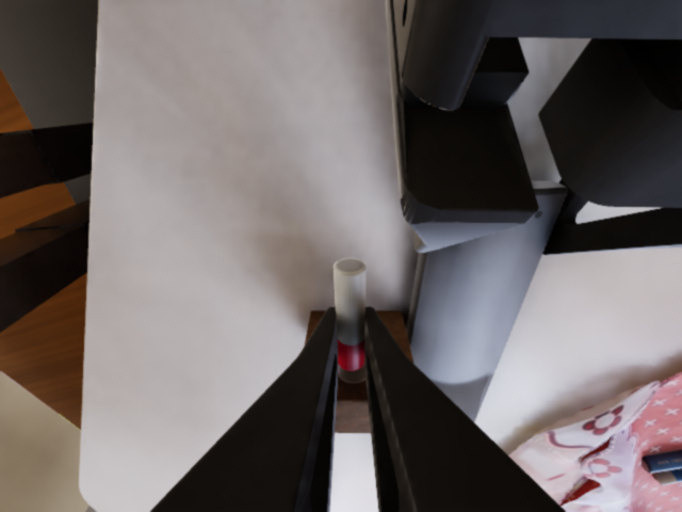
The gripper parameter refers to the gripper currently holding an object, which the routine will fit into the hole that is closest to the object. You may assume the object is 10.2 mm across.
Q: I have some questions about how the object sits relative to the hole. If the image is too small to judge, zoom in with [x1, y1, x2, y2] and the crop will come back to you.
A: [280, 280, 440, 440]
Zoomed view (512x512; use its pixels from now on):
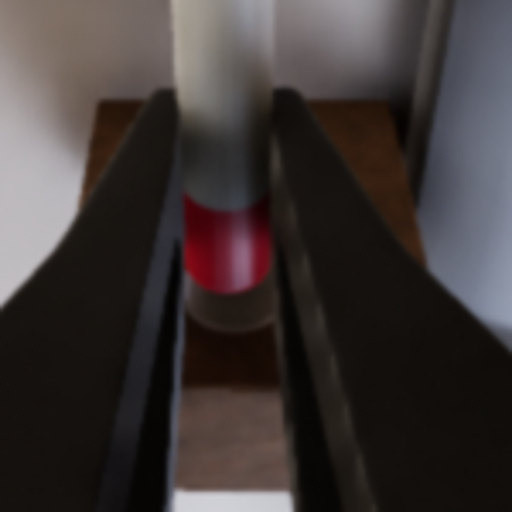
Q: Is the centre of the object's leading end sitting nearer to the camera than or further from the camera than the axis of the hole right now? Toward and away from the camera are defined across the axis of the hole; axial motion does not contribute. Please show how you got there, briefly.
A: Leading end at (228, 267), hole at (233, 284)
Gap along the axis ≈ 4.7 mm
Pushed straight in, it lands at (228, 294)
Its miss has a component of 10.1 px nearer to the camera
Scale that way ≈ 6.6 px/mm
Offset = 10.1 / 6.6 = 1.5 mm
Answer: nearer
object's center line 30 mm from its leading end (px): (224, 69)
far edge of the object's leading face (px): (227, 235)
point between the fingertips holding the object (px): (225, 128)
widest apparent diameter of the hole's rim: 102 px
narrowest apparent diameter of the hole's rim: 83 px
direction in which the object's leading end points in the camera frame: [0.03, 0.87, 0.49]
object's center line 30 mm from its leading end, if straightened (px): (225, 67)
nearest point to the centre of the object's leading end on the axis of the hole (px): (233, 257)
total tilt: 1°
